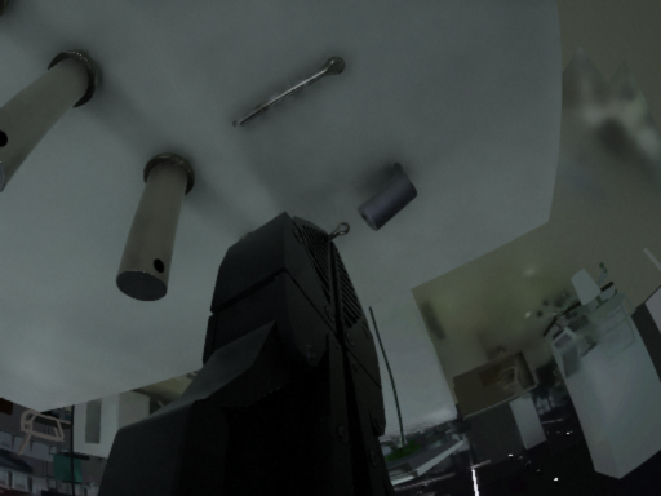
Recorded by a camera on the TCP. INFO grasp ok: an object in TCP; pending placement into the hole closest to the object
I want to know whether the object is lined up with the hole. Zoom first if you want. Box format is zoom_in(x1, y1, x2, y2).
zoom_in(290, 150, 420, 280)
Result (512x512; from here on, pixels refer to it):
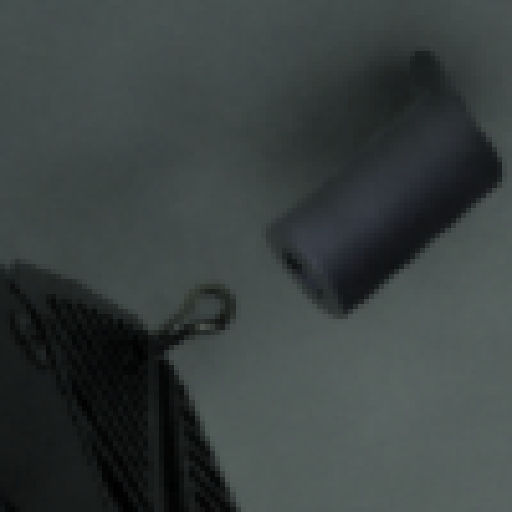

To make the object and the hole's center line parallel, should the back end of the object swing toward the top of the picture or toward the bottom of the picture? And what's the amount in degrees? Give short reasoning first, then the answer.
Leading end at [231, 292]
10 mm back along its center line: [165, 337]
If it were straight, that would be at [170, 343]
The difference has a component of 8.0 px toward the top of the picture
At about 8.02 px/mm, that's 8.0 / 8.02 = 1.0 mm
Its back end leans asin(1.0 / 10) = 6° that way, so its leading end points toward the bottom of the picture
=> 6° down

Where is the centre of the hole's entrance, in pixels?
[303, 274]

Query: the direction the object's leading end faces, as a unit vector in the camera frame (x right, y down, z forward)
[0.82, -0.57, 0.04]

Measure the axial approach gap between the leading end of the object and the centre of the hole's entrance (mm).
8.6

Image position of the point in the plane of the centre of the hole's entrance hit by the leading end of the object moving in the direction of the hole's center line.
[282, 249]

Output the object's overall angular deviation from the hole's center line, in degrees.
6
